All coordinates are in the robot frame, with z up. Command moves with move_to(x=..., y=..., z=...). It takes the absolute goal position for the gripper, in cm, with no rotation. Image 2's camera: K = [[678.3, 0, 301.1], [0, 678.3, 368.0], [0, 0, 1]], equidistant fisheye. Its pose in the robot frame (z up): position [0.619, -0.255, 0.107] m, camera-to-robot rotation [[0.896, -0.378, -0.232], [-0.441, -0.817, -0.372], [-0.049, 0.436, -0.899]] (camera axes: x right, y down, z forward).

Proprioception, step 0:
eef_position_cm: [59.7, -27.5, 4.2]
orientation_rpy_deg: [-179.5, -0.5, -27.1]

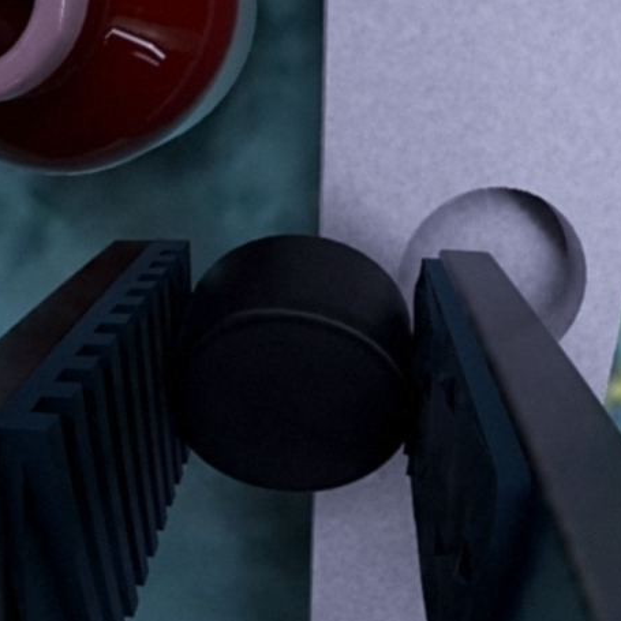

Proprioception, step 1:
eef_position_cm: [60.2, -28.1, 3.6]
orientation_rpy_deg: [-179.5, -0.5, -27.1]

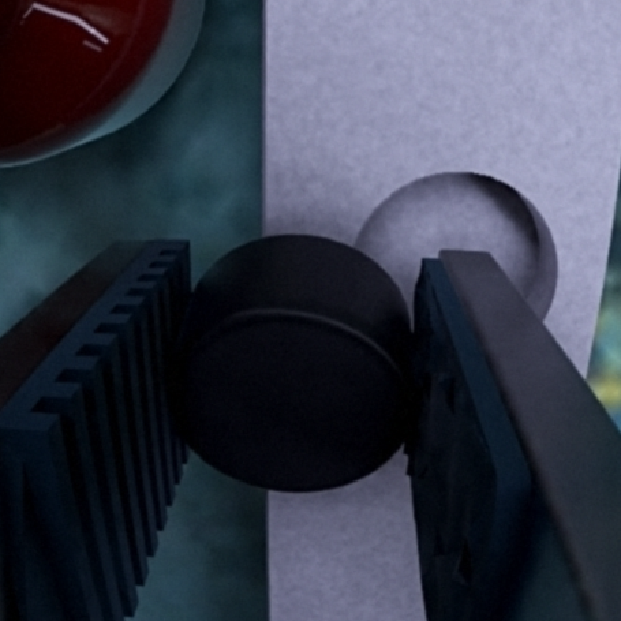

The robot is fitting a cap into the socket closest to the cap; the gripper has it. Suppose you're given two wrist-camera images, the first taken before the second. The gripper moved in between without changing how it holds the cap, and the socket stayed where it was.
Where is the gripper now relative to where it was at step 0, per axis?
[0.5, -0.6, -0.6]
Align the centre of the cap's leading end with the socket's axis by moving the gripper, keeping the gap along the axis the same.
move_to(x=62.1, y=-28.5, z=3.6)
